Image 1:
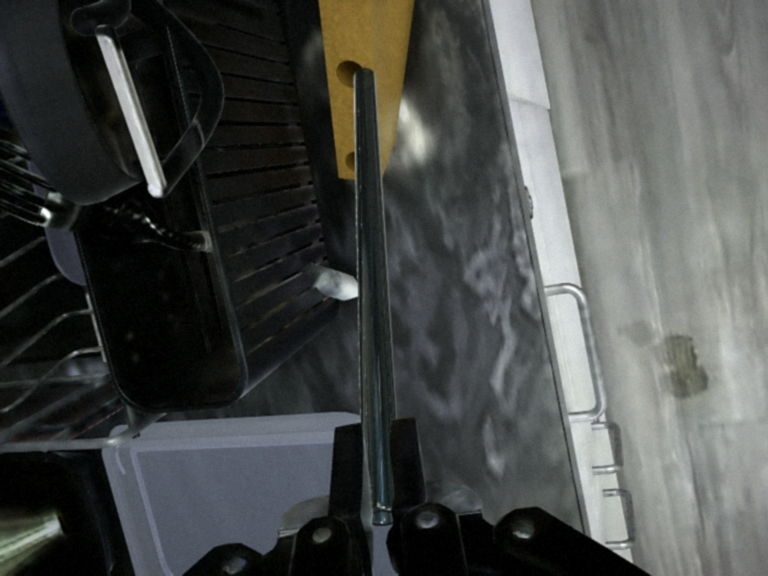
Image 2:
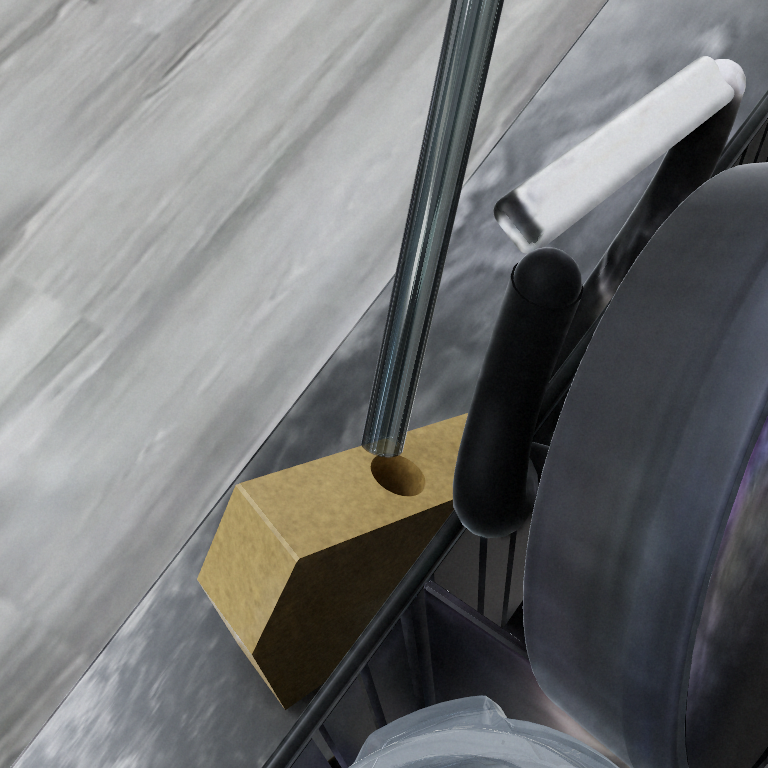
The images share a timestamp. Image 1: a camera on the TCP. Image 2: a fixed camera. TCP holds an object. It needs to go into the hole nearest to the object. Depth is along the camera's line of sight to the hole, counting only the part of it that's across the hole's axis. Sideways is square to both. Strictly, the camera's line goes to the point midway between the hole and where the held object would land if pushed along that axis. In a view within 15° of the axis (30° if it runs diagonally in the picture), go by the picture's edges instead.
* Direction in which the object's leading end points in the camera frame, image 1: [-0.04, -0.73, 0.68]
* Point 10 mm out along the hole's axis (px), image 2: (414, 444)
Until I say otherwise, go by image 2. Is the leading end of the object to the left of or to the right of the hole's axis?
Left
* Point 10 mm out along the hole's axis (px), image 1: (345, 85)
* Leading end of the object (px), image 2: (381, 446)
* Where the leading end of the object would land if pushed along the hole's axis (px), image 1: (366, 74)
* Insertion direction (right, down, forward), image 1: [0.21, -0.73, 0.65]
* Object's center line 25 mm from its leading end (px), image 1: (365, 107)
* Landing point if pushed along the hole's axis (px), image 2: (378, 453)
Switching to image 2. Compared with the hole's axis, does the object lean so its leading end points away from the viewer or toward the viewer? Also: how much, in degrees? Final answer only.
Toward, 7°
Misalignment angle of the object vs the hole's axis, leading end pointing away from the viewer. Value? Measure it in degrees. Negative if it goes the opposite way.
-7
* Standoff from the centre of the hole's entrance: 2.6 mm
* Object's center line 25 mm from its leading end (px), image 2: (402, 352)
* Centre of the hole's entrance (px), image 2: (398, 474)
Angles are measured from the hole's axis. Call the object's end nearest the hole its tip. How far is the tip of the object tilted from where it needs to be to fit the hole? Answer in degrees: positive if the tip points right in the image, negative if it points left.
+13°
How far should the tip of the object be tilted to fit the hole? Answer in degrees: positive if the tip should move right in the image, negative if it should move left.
-13°
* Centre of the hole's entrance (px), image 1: (350, 74)
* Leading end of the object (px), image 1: (364, 77)
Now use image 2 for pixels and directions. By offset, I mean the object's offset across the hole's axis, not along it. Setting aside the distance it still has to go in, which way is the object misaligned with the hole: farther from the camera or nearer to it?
Farther
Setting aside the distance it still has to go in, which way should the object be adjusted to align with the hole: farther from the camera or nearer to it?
Nearer
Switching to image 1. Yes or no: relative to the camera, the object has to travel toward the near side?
No
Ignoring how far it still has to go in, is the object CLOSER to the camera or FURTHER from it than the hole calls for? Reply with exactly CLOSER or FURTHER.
CLOSER
